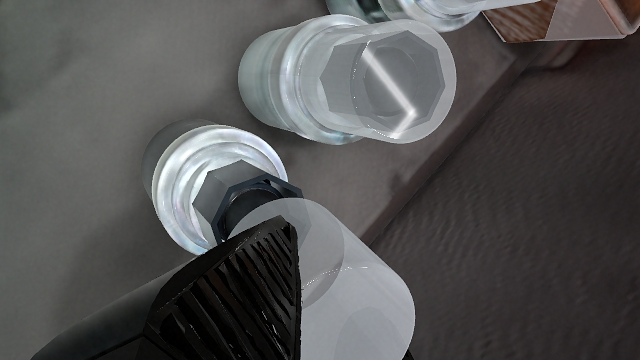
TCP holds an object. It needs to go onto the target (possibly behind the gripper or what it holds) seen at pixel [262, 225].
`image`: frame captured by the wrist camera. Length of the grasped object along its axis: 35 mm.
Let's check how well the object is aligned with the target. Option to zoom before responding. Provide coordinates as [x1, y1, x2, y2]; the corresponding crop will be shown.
[110, 50, 420, 360]
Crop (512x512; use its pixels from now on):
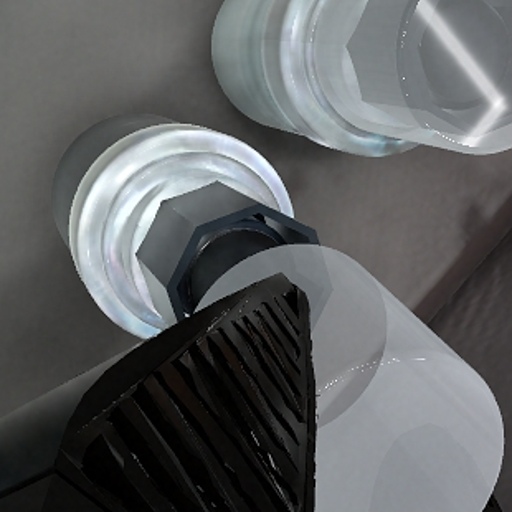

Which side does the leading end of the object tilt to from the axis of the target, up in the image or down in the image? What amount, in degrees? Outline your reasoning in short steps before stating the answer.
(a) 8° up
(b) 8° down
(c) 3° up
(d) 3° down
Leading end at [289, 345]
30 mm back along its center line: [369, 453]
If it were straight, that would be at [373, 419]
The difference has a component of 34.3 px down in the image
At about 8.01 px/mm, that's 34.3 / 8.01 = 4.3 mm
Its back end leans asin(4.3 / 30) = 8° that way, so its leading end points up in the image
Final answer: a

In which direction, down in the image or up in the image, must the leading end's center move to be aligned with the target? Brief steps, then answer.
Leading end at [289, 345], target at [252, 289]
Gap along the axis ≈ 6.2 mm
Pushed straight on, it lands at [275, 333]
Its miss has a component of 46.6 px down in the image
Scale that way ≈ 6.42 px/mm
Offset = 46.6 / 6.42 = 7.3 mm
Final answer: up

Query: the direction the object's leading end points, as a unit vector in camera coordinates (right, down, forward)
[-0.37, -0.31, 0.88]

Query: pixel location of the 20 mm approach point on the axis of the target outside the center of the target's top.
[297, 325]

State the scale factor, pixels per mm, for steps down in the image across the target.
6.5

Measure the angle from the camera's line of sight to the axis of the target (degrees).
22°

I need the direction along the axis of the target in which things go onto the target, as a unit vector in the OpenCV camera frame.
[-0.38, -0.17, 0.91]

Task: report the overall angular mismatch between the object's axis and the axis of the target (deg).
8°
